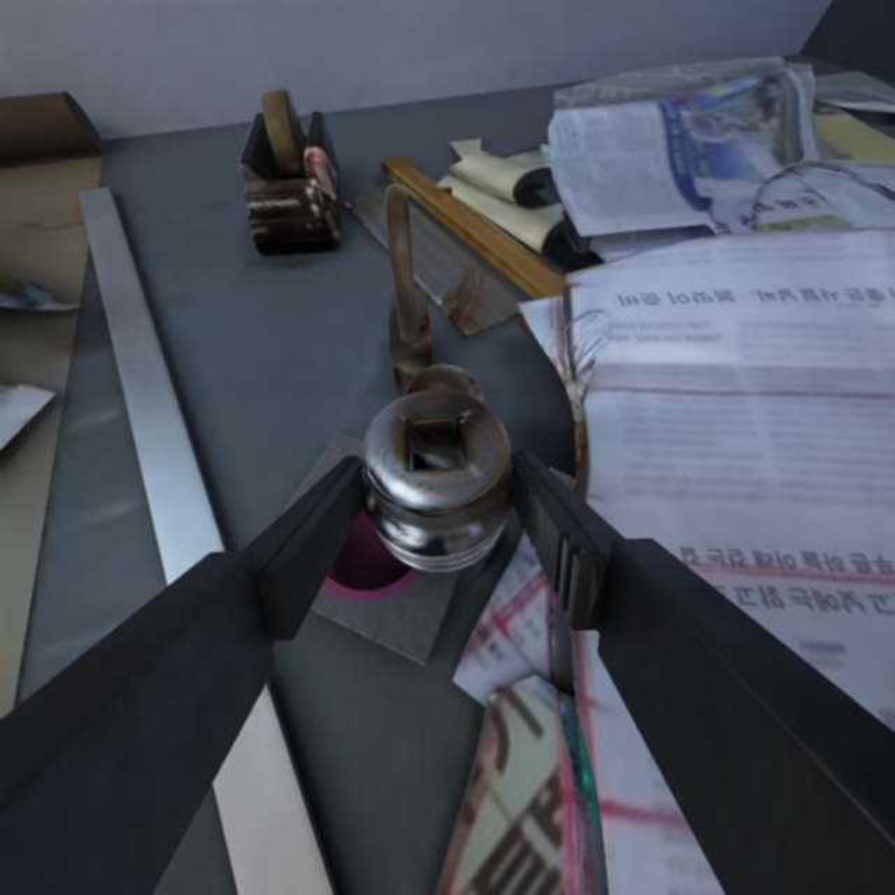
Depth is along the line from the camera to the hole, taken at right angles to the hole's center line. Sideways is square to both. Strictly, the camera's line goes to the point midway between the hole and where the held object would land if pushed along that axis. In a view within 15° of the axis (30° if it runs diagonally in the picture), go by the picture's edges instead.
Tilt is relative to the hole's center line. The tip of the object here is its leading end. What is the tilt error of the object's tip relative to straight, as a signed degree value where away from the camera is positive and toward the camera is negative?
-4°
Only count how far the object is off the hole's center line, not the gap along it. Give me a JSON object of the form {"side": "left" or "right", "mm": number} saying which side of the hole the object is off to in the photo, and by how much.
{"side": "right", "mm": 25.9}
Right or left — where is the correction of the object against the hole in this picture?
Left
